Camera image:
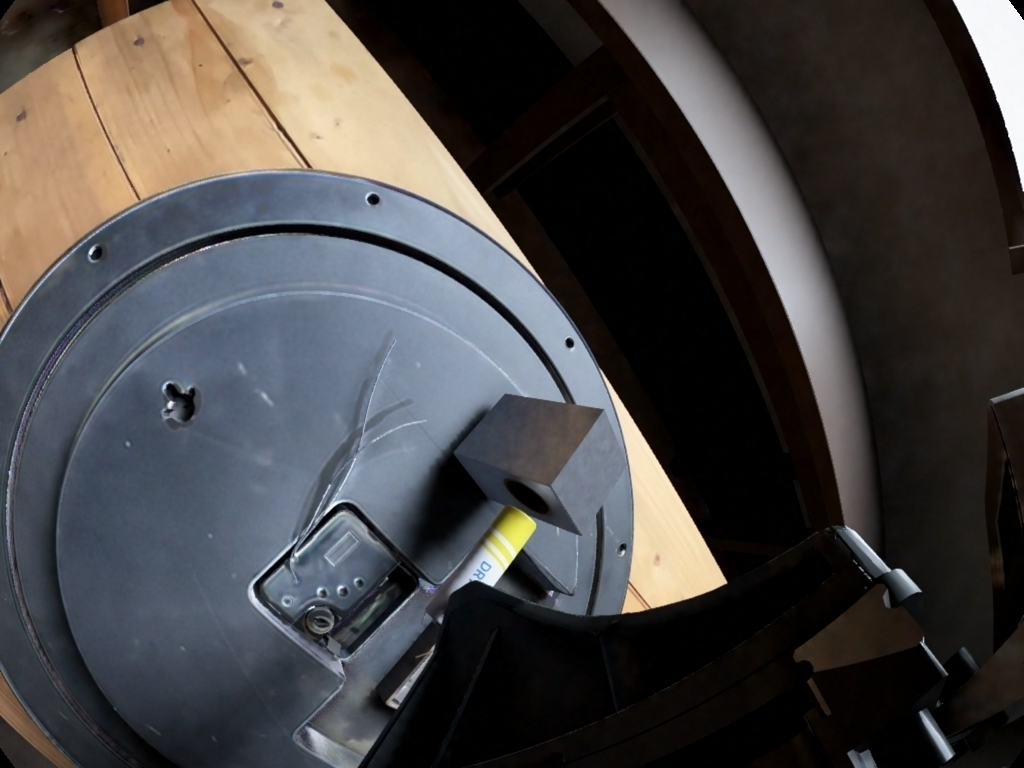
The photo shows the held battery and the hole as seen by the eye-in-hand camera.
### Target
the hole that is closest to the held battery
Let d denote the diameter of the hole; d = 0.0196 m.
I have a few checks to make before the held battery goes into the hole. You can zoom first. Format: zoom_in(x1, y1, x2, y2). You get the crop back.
zoom_in(450, 480, 590, 620)
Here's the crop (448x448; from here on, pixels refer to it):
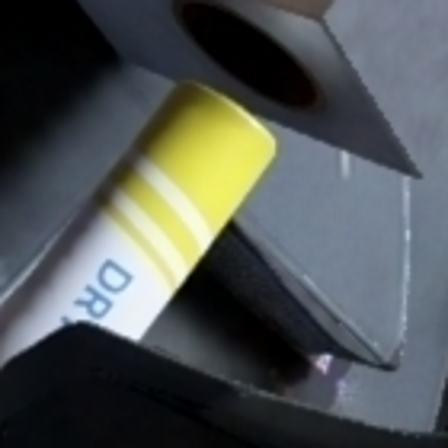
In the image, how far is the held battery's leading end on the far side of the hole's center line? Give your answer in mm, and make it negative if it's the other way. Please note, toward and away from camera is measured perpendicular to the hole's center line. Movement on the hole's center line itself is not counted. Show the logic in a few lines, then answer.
Leading end at (229, 112), hole at (247, 56)
Gap along the axis ≈ 7.8 mm
Pushed straight in, it lands at (268, 61)
Its miss has a component of 7.9 px closer to the camera
Scale that way ≈ 2.63 px/mm
Offset = 7.9 / 2.63 = 3.0 mm
=> -3.0
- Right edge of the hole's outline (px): (314, 104)
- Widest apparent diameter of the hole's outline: 164 px
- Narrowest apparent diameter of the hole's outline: 51 px
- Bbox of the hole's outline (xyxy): [181, 2, 316, 107]
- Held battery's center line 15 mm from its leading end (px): (153, 215)
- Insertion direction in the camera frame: [0.58, -0.66, 0.48]
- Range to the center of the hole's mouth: 16.6 cm
